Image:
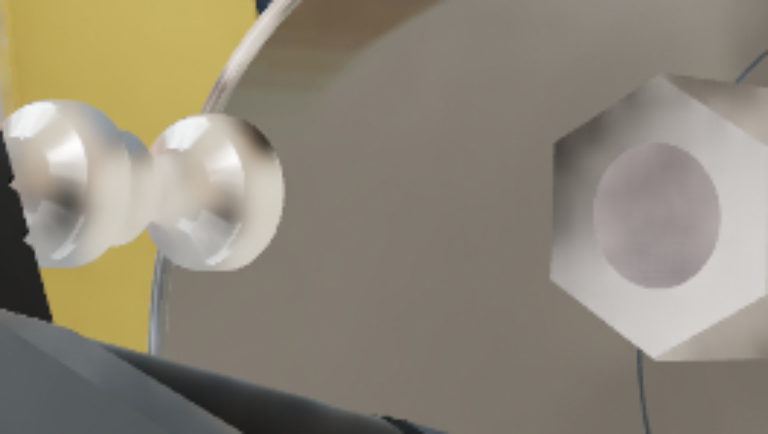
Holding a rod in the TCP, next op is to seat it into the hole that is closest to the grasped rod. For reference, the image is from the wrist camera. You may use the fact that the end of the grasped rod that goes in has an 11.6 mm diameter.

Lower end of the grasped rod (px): (230, 193)
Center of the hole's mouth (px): (655, 215)
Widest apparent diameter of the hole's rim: 147 px
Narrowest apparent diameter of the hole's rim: 126 px
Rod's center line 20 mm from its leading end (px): (38, 183)
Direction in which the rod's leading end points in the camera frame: [0.71, 0.12, 0.70]
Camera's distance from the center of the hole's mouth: 20.2 cm
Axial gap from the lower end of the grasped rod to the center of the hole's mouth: 44.3 mm
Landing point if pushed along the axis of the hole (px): (563, 212)

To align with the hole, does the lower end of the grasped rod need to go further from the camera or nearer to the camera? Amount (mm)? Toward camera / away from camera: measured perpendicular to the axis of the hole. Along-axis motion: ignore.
Nearer, 9.2 mm

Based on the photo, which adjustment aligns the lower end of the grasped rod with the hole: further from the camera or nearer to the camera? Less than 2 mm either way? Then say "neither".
Nearer
